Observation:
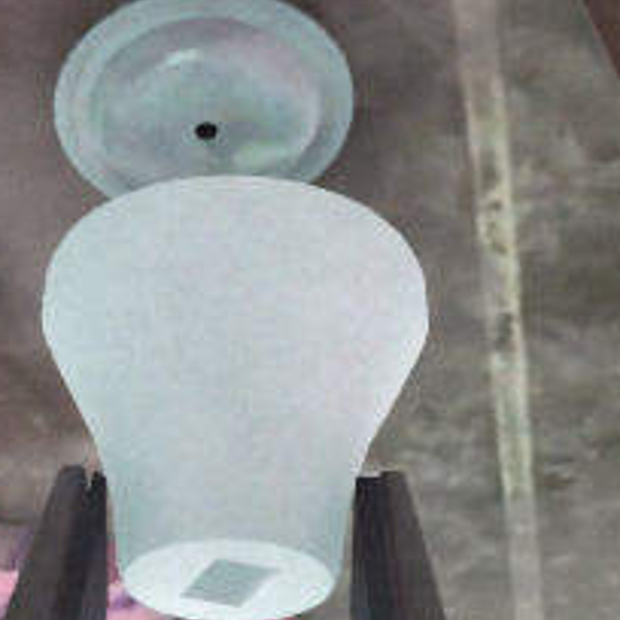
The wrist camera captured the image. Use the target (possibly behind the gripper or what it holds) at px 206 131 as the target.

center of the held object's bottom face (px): (235, 286)
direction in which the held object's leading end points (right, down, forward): [0.01, -0.76, 0.65]
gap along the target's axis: 28.5 mm
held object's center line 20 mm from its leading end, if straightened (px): (244, 386)
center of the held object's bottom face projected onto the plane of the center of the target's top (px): (225, 164)
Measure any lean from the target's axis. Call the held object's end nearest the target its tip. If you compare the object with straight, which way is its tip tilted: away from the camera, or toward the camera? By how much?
Toward the camera, 11 degrees
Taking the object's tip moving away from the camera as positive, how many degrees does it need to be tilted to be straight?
11°
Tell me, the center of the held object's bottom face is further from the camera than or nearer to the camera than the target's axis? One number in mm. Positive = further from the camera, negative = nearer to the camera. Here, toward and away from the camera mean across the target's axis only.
+7.6
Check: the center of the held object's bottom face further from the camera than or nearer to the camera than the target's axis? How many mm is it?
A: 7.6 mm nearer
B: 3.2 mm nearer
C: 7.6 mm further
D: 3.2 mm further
C
